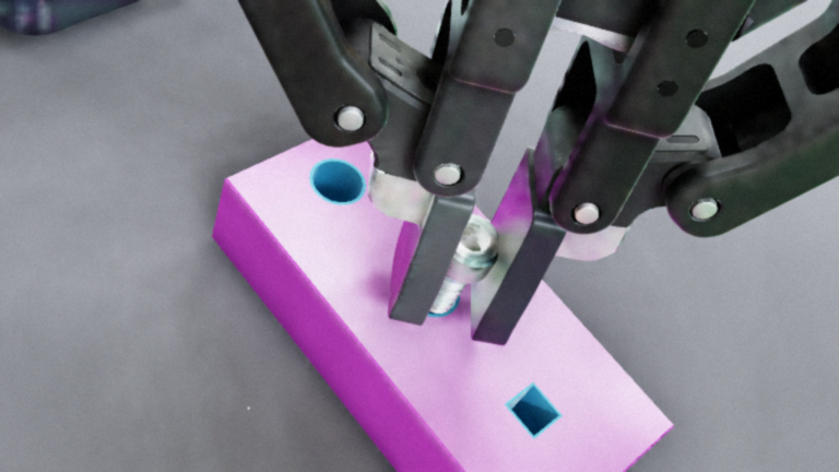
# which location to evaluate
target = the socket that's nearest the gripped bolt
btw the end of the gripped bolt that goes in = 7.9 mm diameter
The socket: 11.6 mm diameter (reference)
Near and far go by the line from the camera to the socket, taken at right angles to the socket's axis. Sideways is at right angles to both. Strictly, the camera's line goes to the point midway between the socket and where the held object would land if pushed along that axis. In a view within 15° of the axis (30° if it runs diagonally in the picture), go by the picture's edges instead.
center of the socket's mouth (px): (431, 290)
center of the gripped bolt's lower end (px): (435, 297)
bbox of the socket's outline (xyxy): [405, 268, 456, 314]
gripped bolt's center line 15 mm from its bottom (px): (459, 260)
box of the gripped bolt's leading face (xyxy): [418, 281, 453, 313]
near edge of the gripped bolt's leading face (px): (427, 310)
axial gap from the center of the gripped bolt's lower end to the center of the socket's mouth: 1.9 mm
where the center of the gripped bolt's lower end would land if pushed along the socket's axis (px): (433, 301)
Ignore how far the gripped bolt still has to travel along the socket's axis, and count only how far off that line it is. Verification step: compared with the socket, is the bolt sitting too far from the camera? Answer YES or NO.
NO
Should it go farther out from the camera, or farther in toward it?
Farther out from the camera, 2.2 mm.
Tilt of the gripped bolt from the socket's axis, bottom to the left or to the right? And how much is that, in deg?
0.5° left
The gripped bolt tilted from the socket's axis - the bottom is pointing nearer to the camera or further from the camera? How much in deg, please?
0.6° nearer
